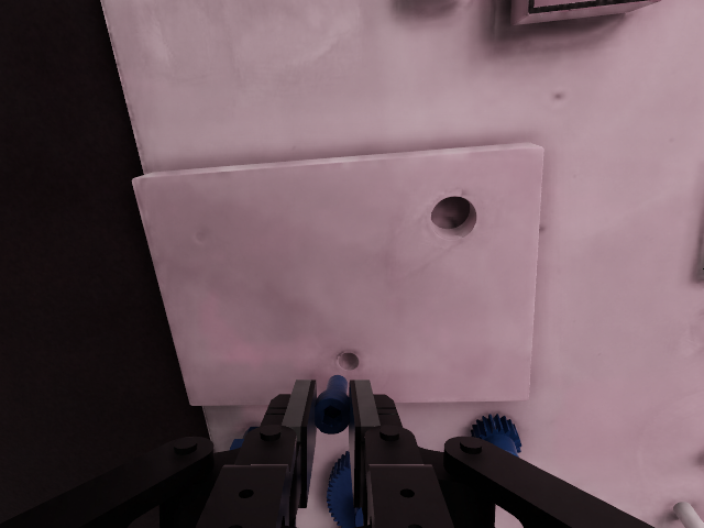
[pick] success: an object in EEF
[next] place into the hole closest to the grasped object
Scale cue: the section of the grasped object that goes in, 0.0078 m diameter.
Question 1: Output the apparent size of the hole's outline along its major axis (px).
20
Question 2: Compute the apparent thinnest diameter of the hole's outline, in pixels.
17
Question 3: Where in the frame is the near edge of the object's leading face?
[339, 374]
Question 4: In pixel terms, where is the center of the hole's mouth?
[348, 361]
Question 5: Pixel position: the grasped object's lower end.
[337, 384]
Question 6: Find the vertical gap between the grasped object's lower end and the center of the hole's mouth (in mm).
19
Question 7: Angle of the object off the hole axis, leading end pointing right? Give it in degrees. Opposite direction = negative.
0
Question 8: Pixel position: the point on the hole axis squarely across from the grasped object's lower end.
[343, 389]
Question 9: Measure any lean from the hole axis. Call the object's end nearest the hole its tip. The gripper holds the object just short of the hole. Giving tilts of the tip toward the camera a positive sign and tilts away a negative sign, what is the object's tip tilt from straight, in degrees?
-14°
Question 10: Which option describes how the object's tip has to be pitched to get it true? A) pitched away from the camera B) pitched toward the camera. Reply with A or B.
B
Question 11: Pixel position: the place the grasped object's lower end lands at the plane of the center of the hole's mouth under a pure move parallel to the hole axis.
[343, 357]
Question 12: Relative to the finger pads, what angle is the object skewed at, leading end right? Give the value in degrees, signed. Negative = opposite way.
4
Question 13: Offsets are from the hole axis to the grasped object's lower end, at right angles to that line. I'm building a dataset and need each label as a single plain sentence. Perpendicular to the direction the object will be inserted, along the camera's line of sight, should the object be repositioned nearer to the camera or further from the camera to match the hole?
It should be repositioned further from the camera.
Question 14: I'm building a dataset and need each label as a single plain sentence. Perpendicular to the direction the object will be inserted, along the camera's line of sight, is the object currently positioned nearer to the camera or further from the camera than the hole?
It is positioned nearer to the camera.
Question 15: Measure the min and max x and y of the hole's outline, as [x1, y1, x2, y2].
[338, 353, 358, 370]
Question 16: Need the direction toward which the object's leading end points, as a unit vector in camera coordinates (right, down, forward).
[0.05, -0.12, 0.99]
